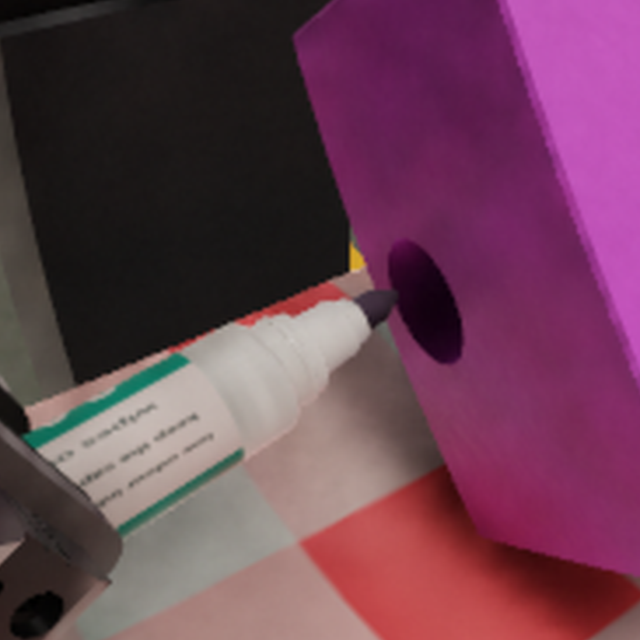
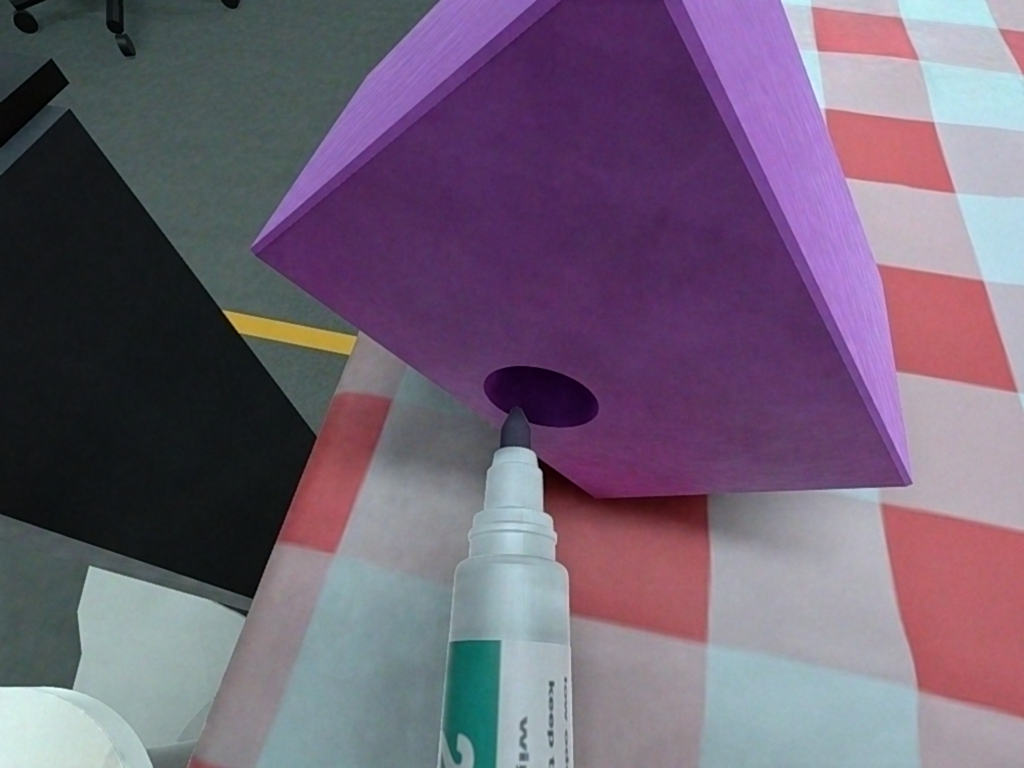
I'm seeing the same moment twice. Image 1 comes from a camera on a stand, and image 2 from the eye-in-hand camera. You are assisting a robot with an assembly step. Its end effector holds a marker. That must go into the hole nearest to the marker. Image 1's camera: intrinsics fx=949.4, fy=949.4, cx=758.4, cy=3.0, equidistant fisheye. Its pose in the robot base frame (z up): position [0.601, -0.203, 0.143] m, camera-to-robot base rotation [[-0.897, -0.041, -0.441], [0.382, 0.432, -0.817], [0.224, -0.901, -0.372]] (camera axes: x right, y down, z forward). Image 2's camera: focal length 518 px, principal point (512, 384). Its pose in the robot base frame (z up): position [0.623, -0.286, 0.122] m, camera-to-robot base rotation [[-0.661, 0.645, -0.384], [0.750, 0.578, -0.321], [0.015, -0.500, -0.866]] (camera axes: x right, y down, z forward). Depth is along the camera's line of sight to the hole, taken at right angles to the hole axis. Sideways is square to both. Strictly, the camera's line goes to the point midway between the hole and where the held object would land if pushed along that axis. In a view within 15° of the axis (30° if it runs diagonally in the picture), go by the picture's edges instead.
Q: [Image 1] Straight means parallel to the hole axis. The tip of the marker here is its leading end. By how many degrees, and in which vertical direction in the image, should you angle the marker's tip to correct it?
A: 8° down
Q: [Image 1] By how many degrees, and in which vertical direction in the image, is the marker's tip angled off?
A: 8° up
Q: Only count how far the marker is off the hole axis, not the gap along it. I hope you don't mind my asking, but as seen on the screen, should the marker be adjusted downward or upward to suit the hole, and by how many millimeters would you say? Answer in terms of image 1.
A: Downward, 2.9 mm
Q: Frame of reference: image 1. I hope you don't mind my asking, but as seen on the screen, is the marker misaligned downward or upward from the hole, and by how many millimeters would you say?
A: Upward, 2.9 mm
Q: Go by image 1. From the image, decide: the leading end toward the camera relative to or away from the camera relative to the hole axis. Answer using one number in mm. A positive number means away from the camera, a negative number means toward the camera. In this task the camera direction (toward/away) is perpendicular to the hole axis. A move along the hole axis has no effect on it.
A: 2.0
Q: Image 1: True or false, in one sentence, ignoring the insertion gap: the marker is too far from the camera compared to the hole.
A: True, it is too far from the camera.
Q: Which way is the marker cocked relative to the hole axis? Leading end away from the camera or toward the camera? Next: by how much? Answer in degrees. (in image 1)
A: 9 degrees away
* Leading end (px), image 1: (395, 293)
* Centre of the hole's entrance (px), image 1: (423, 302)
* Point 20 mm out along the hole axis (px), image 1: (308, 349)
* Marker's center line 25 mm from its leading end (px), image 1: (268, 371)
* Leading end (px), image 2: (516, 407)
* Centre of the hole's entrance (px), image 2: (540, 399)
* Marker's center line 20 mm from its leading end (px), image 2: (513, 525)
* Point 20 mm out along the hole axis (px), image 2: (512, 510)
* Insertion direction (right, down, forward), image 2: [0.24, -0.84, 0.49]
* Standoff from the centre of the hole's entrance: 2.8 mm
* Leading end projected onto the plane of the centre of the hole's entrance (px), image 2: (520, 393)
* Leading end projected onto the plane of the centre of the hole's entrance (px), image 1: (411, 287)
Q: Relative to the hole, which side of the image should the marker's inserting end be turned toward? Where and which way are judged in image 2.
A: Right
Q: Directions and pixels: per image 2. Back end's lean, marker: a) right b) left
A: a
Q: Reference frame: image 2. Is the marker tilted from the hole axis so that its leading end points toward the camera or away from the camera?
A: Away
